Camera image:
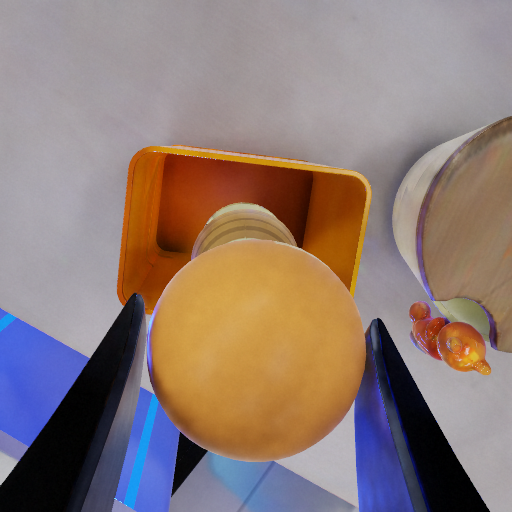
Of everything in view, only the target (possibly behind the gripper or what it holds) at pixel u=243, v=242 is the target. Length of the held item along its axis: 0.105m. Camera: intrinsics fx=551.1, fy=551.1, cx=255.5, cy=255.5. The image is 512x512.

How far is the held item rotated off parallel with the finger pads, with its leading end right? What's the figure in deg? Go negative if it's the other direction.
-1

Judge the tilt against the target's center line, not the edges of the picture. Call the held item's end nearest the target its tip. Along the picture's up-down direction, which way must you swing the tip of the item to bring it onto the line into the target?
Downward

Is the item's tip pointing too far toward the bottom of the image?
No

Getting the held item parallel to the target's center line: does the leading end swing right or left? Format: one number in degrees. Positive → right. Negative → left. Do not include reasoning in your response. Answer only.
-1

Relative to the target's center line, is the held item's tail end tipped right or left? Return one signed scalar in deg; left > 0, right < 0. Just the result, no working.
1
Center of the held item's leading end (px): [243, 244]
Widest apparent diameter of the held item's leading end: 85 px
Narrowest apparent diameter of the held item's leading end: 82 px
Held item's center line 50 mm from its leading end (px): [249, 293]
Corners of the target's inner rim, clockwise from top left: [133, 148], [369, 177], [344, 329], [120, 306]
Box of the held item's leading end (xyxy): [200, 202, 285, 285]
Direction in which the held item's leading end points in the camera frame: [-0.05, -0.28, 0.96]

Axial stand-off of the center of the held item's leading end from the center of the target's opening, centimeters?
Can't tell exactly from nearly end-on: roughly 0.00 to 1.10 cm. A look from the side would settle it.
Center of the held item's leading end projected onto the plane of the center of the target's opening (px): [243, 243]
